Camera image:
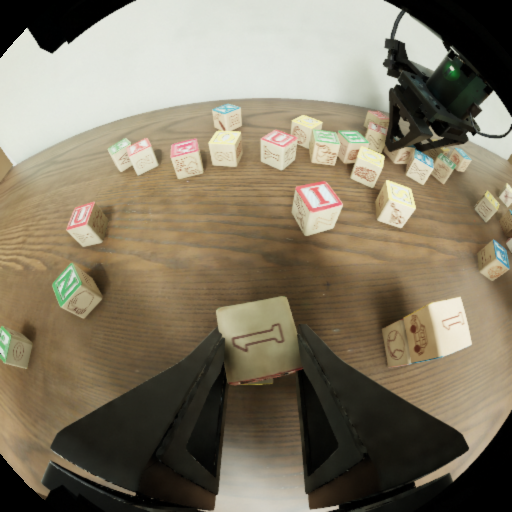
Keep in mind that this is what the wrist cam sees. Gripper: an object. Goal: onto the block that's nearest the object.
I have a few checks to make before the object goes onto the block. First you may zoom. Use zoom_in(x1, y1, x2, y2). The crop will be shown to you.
zoom_in(170, 250, 320, 400)
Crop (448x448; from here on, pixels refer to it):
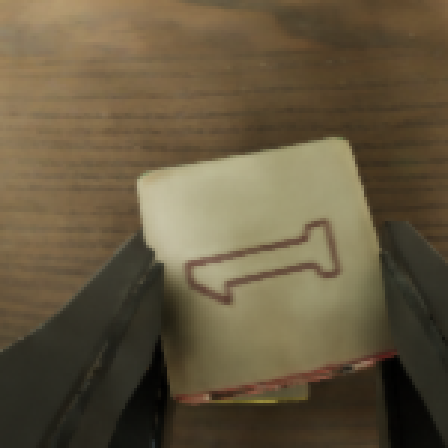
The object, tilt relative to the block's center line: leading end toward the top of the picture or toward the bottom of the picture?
Down
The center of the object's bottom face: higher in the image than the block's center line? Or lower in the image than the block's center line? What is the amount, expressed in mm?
3 mm higher
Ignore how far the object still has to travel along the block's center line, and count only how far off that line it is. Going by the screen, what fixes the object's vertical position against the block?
Bring it lower
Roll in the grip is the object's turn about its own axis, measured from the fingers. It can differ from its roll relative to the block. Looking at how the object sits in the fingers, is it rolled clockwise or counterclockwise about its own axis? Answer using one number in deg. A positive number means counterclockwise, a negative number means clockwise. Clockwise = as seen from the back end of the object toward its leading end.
+12
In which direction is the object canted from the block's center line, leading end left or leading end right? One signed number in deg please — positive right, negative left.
-2
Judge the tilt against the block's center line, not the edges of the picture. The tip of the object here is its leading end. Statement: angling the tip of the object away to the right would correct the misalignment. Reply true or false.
true
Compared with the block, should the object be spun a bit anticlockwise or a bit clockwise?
clockwise
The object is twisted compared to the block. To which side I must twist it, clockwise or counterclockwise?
Clockwise
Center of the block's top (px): (220, 320)
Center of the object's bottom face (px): (262, 302)
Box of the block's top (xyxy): [140, 235, 306, 402]
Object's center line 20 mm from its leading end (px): (265, 277)
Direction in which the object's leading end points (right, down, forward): [-0.02, 0.57, 0.82]
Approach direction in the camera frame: [0.02, 0.50, 0.87]
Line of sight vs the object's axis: 10°
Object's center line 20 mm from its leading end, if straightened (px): (260, 288)
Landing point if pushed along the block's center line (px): (262, 306)
